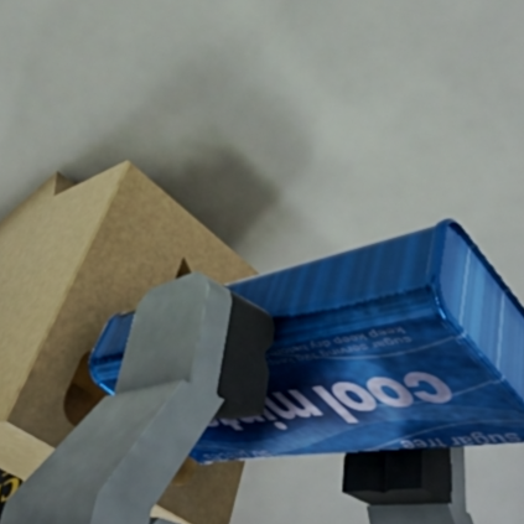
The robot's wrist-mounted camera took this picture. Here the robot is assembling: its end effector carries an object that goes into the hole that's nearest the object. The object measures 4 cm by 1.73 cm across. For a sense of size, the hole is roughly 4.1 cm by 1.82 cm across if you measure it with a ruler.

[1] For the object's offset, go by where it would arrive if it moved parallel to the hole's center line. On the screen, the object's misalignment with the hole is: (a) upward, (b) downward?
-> (a) upward
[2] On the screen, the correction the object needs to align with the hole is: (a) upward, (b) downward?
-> (b) downward
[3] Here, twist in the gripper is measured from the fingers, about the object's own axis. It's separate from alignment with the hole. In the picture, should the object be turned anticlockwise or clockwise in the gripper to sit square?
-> anticlockwise
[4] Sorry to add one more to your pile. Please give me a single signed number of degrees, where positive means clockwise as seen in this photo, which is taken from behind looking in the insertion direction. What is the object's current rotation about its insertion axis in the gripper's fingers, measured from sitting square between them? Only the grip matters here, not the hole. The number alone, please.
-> 13
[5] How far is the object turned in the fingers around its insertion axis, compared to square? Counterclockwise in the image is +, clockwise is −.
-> -13°
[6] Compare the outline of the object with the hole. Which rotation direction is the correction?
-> Counterclockwise
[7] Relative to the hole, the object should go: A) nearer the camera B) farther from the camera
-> B
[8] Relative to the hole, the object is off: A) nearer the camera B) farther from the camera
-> A
